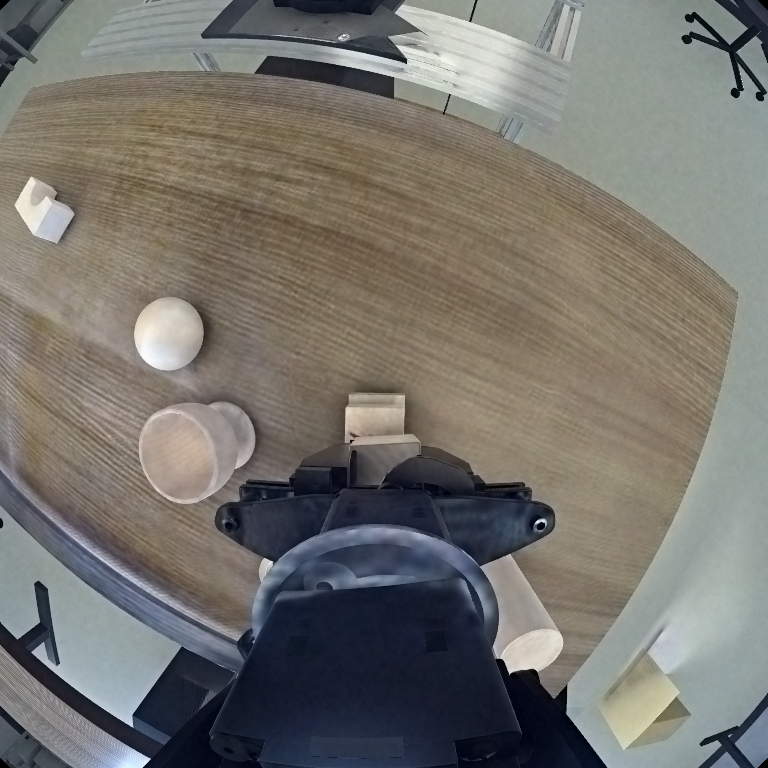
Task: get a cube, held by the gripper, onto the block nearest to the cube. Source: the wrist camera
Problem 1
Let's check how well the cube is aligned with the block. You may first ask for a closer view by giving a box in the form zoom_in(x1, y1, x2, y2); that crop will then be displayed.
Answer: zoom_in(260, 330, 500, 570)
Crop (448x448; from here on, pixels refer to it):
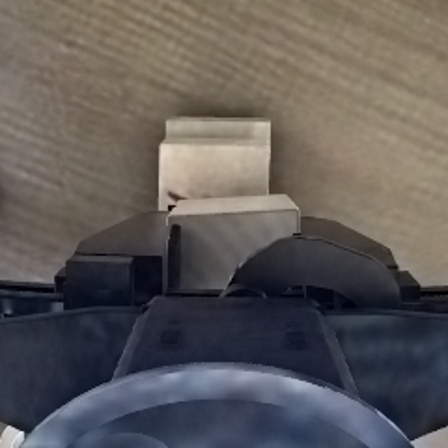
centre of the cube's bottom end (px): (232, 252)
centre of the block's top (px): (211, 255)
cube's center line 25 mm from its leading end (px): (231, 273)
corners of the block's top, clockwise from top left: (158, 141), (271, 145), (261, 360), (155, 355)
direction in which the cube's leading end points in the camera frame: [0.01, 0.04, 1.00]
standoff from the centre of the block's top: 3.5 mm
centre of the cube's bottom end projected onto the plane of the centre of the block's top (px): (232, 249)

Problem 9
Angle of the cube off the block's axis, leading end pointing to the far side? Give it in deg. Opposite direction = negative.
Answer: 4.9

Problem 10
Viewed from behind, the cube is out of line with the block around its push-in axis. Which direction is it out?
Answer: Counterclockwise

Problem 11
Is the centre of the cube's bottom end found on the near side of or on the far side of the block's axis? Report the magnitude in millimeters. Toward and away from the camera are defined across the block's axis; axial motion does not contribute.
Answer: near side, 2.4 mm

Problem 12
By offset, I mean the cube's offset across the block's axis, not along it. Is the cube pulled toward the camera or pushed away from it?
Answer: pulled

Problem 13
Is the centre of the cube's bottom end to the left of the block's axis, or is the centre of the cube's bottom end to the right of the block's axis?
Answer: right

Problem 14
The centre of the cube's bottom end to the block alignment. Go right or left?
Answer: left
